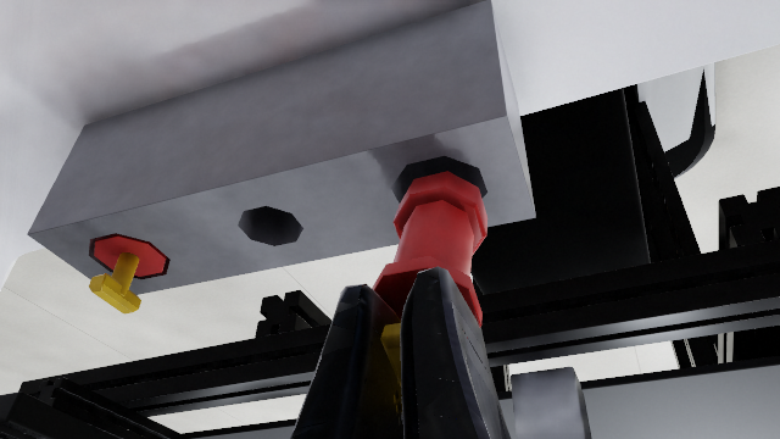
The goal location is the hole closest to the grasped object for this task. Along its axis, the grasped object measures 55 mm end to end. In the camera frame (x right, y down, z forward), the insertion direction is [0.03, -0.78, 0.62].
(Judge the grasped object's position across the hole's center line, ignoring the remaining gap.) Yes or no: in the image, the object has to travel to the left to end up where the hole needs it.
Yes

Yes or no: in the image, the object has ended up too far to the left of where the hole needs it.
No

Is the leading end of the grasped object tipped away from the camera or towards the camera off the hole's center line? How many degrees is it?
Away, 23 deg

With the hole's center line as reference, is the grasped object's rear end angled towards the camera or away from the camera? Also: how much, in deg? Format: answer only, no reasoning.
Towards, 23 deg

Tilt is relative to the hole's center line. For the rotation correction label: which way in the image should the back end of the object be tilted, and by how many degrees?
Right, 6°

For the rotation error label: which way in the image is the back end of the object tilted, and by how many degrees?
Left, 6°

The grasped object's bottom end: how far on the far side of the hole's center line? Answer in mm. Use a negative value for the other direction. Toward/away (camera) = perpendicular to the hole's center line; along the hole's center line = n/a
0

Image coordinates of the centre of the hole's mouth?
(439, 190)

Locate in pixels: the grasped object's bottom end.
(443, 209)

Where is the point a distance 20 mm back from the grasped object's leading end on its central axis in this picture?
(433, 255)

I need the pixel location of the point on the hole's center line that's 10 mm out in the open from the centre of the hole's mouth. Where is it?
(440, 223)

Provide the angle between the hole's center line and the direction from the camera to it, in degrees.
49 deg

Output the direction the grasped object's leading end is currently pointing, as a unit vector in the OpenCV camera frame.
[0.17, -0.47, 0.86]

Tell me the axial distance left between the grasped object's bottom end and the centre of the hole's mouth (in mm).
6 mm

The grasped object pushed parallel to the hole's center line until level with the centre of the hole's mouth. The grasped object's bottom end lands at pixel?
(442, 188)

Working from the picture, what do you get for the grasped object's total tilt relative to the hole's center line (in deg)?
24 deg
